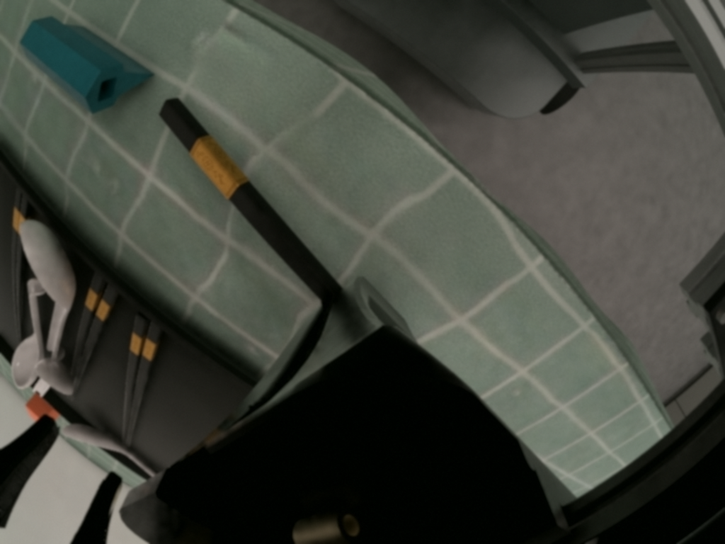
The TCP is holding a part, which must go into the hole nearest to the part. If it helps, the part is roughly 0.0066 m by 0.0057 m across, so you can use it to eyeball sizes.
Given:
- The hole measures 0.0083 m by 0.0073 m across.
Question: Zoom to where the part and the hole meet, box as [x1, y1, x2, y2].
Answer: [90, 0, 270, 180]
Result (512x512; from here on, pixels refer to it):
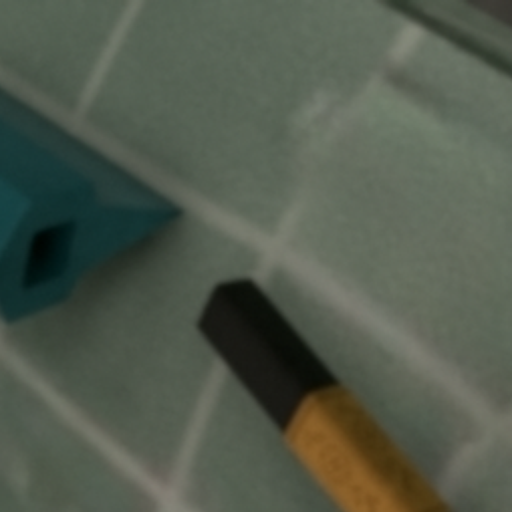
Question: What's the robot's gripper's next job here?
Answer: Tilt the part's back end 11° toward the top of the picture and 2° further from the camera, pivoting on its leading end. Turn it 2° anticlockwise, as seen from its back end. Move the part 7 mm toward the bottom of the picture and 5 mm further from the camera. Then push it straight in.
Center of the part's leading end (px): (221, 299)
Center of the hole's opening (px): (49, 254)
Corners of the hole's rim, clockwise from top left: (32, 232), (78, 217), (65, 275), (20, 292)
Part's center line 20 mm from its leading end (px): (325, 425)
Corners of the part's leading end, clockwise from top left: (213, 279), (252, 272), (229, 318), (190, 326)
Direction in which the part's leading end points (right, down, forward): [-0.65, -0.74, -0.18]
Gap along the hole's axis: 29 mm
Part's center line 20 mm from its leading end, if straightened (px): (355, 397)
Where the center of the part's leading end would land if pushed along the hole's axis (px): (65, 187)
